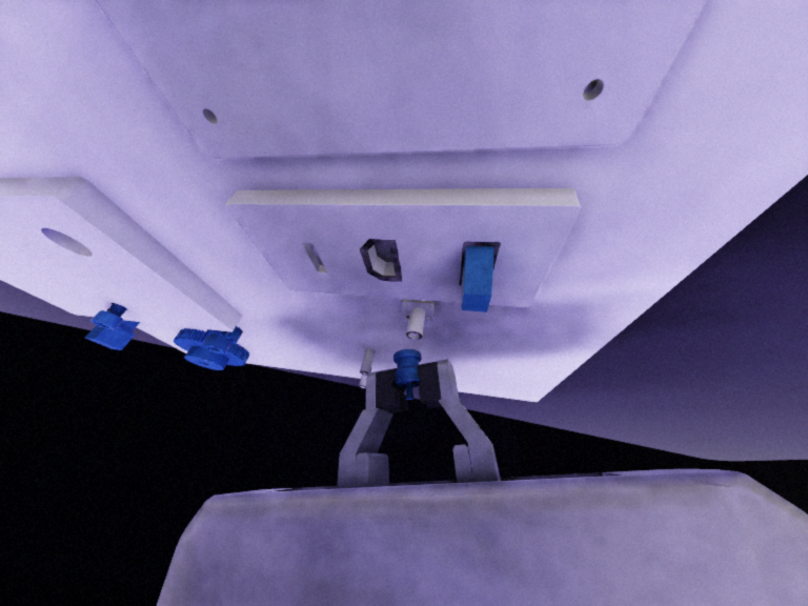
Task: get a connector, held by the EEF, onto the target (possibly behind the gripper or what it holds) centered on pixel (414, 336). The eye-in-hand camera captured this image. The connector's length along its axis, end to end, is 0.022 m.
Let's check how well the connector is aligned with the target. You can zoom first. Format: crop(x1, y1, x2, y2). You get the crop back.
crop(330, 310, 440, 420)
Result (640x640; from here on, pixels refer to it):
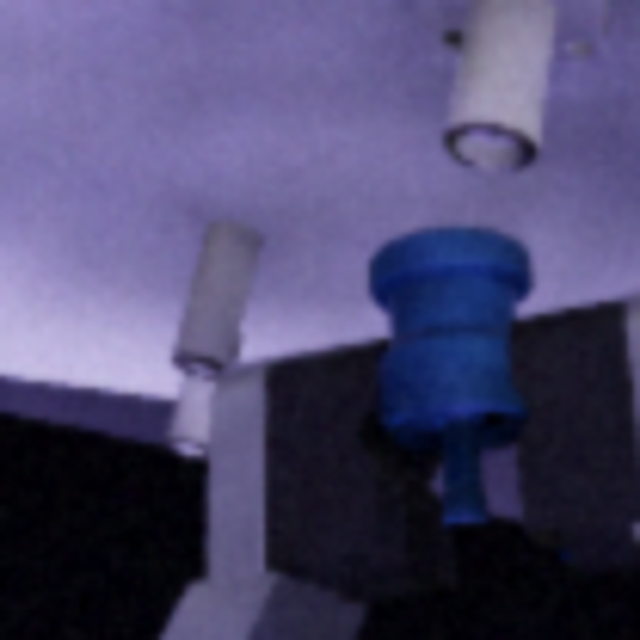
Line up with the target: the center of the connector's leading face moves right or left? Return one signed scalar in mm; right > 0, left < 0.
+2
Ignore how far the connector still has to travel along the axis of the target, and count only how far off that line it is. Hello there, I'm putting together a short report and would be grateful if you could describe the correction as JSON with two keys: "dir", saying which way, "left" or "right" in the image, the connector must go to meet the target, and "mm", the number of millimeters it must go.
{"dir": "right", "mm": 2}
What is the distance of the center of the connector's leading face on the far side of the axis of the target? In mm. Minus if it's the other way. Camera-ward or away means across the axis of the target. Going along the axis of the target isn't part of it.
+1
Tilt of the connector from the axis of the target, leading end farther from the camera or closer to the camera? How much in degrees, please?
closer, 0.3°
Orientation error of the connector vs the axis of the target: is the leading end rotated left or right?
left
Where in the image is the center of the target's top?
(489, 151)
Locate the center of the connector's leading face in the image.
(449, 257)
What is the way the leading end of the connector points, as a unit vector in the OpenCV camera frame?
[-0.05, -0.83, 0.55]
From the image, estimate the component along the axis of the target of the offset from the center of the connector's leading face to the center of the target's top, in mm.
10 mm
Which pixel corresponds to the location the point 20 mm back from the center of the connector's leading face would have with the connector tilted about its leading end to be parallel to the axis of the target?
(408, 496)
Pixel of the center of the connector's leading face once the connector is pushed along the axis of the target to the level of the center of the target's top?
(467, 151)
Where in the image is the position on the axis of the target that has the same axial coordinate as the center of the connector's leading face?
(472, 258)
